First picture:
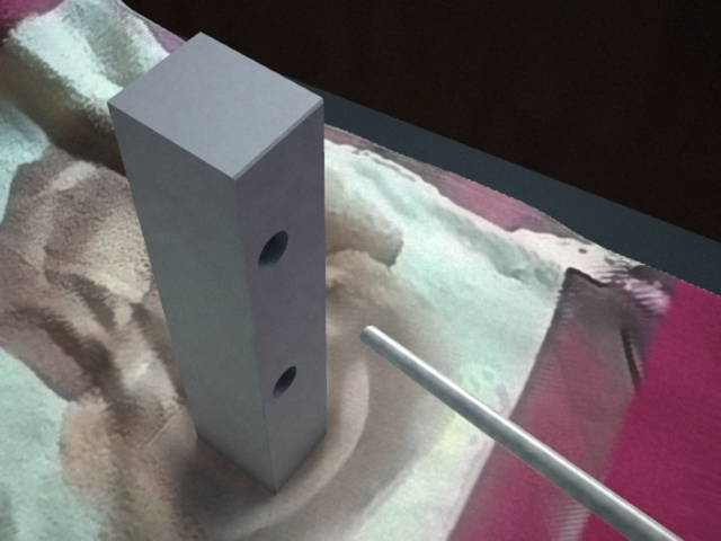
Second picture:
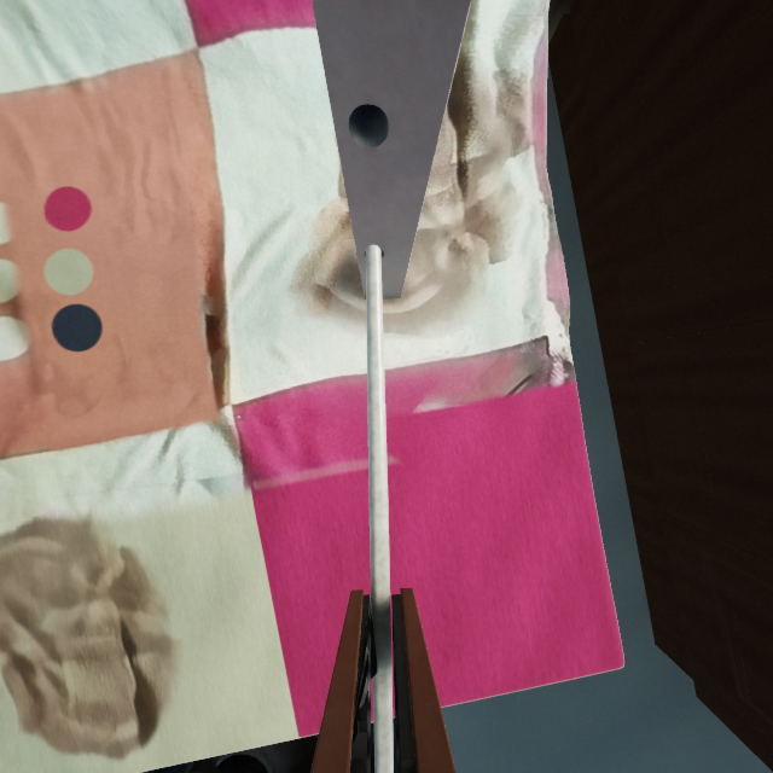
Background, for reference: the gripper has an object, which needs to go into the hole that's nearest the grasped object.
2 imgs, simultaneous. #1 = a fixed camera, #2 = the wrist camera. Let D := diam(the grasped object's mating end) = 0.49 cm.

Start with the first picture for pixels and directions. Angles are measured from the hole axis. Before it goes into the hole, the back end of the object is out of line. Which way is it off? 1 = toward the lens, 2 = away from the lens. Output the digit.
2
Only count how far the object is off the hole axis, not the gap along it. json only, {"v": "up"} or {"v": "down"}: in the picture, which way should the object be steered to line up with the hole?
{"v": "up"}
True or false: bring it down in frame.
False
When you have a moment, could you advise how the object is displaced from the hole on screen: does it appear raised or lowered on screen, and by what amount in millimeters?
Lowered, 4.4 mm
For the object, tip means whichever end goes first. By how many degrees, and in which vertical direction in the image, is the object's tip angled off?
3° up
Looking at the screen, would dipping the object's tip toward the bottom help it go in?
Yes
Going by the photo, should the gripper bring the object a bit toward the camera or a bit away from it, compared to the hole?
A bit toward the camera, 8.1 mm.
